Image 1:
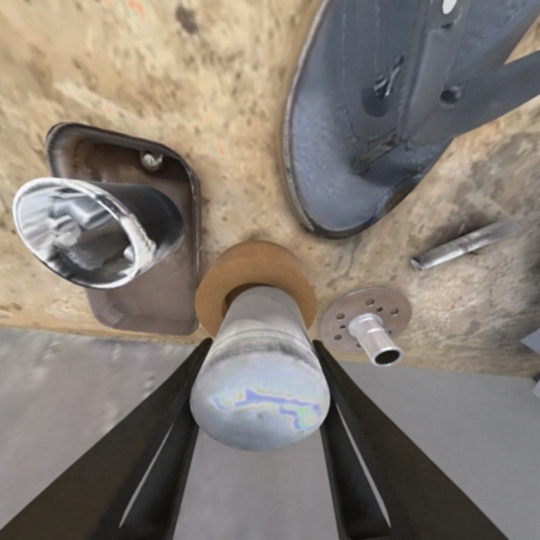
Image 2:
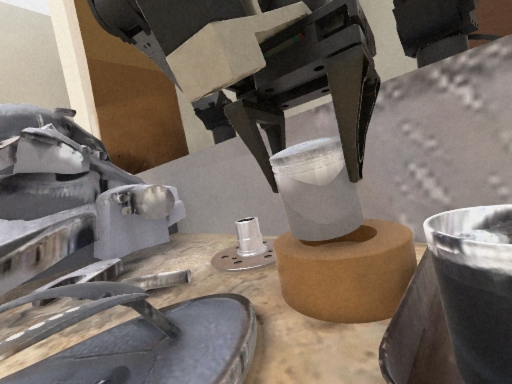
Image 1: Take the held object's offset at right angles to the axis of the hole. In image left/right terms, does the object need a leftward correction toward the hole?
Yes

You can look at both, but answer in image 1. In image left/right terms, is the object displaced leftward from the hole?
No

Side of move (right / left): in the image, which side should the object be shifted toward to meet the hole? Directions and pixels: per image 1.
Left

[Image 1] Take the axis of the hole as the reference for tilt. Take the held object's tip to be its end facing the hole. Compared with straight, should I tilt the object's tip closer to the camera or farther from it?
Closer to the camera.

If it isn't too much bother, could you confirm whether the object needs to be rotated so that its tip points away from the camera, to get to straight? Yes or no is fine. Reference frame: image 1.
No

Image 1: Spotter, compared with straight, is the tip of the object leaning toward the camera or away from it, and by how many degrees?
Away from the camera, 10.4°
